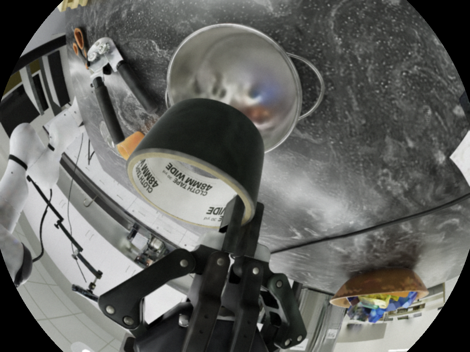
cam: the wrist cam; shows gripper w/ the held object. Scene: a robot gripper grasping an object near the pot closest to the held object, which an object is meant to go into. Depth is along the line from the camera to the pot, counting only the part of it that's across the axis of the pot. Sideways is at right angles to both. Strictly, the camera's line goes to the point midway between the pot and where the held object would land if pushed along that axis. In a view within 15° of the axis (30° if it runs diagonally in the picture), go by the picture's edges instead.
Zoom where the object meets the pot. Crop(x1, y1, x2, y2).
crop(110, 0, 390, 280)
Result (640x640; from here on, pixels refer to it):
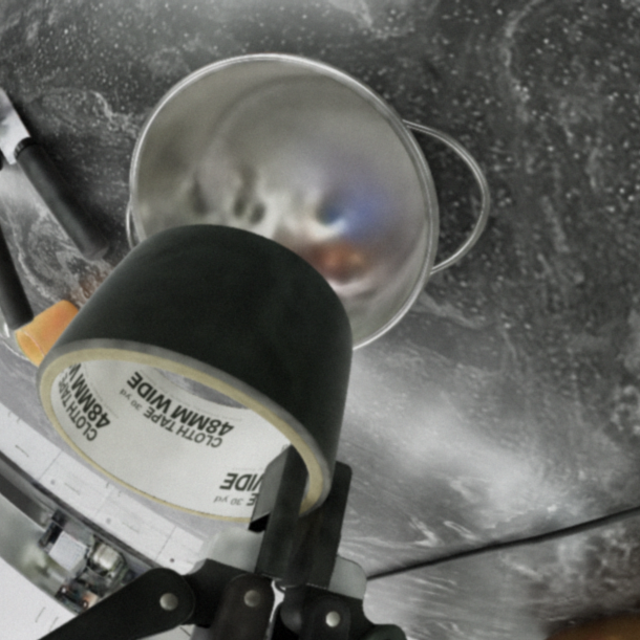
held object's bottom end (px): (224, 338)
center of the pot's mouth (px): (259, 224)
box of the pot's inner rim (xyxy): [134, 63, 428, 353]
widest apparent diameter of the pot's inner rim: 312 px
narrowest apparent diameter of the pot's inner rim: 271 px
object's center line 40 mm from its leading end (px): (182, 434)
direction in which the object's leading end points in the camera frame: [0.20, -0.77, 0.61]
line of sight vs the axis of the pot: 33°
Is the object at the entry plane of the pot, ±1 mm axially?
no
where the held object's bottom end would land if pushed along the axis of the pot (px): (261, 295)
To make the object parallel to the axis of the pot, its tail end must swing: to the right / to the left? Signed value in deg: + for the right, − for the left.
-11
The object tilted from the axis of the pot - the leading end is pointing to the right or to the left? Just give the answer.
left
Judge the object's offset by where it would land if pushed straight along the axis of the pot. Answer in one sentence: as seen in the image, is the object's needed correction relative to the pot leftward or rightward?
Its needed correction is leftward.
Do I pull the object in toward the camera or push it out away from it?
Pull it in toward the camera, 22.9 mm.
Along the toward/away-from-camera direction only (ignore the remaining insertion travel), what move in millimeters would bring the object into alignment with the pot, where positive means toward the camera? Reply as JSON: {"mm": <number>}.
{"mm": 22.9}
